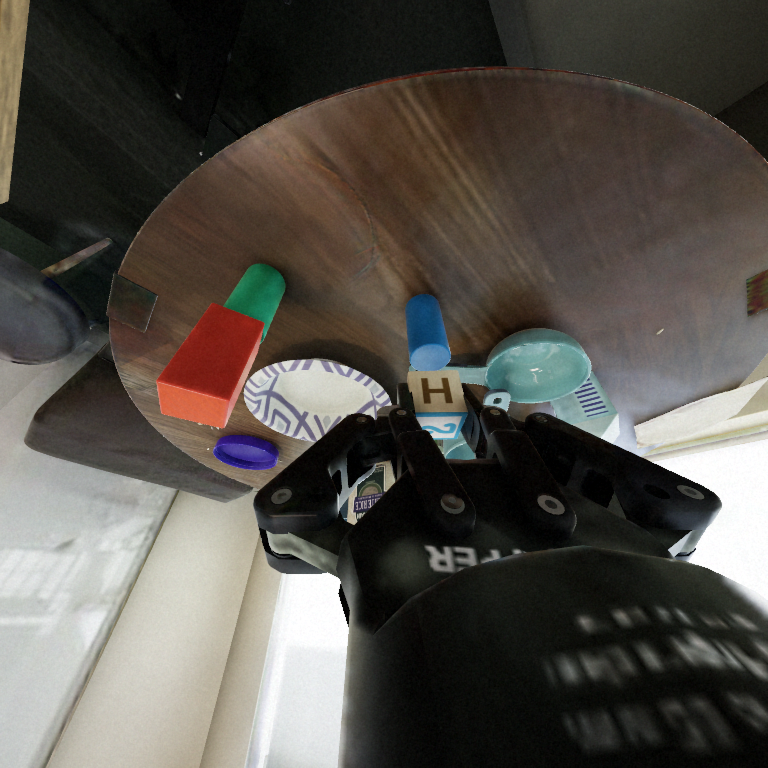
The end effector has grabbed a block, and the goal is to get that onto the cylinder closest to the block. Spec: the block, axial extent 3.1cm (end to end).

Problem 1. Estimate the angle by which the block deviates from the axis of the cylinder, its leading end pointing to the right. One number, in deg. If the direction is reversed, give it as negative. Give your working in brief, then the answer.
Leading end at (429, 385)
30 mm back along its center line: (436, 426)
If it were straight, that would be at (435, 426)
The difference has a component of 0.2 px to the right
At about 1.79 px/mm, that's 0.2 / 1.79 = 0.1 mm
Its rear end leans asin(0.1 / 30) = 0° that way
Final answer: 0
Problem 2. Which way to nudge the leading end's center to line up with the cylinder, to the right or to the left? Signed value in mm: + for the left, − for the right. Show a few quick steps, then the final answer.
Leading end at (429, 385), cylinder at (430, 359)
Gap along the axis ≈ 25.6 mm
Pushed straight on, it lands at (425, 356)
Its miss has a component of 3.8 px to the left
Scale that way ≈ 1.45 px/mm
Offset = 3.8 / 1.45 = 2.6 mm
Final answer: -2.6
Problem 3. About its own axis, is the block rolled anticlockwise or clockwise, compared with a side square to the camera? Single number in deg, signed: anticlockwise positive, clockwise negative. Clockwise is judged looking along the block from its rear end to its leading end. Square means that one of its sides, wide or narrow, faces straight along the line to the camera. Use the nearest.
-11
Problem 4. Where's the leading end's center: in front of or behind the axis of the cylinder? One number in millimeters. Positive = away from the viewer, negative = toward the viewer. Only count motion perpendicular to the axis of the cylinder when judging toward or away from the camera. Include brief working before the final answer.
Leading end at (429, 385), cylinder at (430, 359)
Gap along the axis ≈ 25.6 mm
Pushed straight on, it lands at (425, 356)
Its miss has a component of 3.3 px toward the viewer
Scale that way ≈ 0.99 px/mm
Offset = 3.3 / 0.99 = 3.3 mm
Final answer: -3.3
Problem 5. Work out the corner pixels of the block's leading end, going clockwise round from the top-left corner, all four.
(407, 370), (458, 369), (449, 398), (405, 399)
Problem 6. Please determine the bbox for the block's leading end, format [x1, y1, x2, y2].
[405, 369, 458, 399]
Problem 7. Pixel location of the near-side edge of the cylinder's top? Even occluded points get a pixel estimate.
(427, 344)
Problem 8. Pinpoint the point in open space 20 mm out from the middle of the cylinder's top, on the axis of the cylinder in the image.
(433, 380)
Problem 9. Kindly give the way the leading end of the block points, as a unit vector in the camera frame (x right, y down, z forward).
[-0.01, -0.78, 0.63]
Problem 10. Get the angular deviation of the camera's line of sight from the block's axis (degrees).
52
